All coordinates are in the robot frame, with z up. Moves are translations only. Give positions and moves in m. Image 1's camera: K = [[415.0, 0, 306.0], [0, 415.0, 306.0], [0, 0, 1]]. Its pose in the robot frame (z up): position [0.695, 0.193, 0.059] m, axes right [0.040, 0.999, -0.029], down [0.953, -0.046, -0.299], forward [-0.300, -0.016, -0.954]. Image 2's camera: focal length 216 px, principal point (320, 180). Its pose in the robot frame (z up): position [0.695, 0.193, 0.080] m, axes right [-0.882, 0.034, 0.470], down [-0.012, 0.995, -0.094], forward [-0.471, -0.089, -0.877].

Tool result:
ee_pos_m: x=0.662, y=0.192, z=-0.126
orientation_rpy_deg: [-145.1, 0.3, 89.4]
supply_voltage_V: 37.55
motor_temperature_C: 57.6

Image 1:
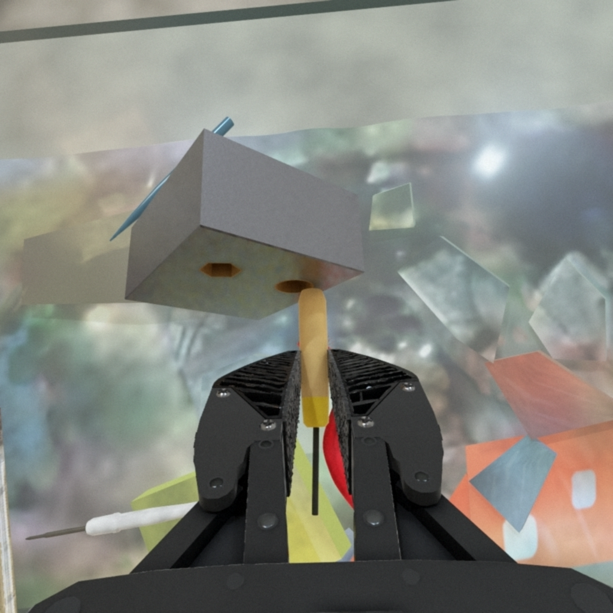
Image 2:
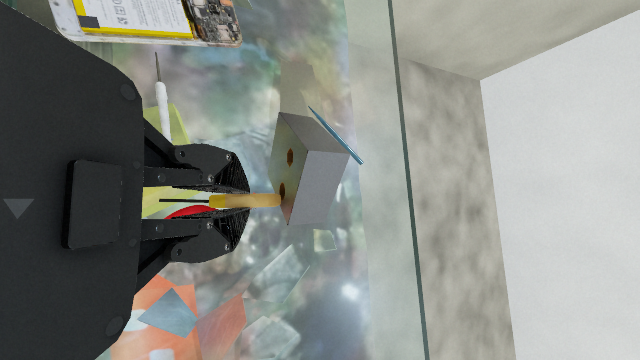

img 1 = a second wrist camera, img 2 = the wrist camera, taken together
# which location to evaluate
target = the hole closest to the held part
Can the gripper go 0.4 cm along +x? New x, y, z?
x=0.666, y=0.192, z=-0.126
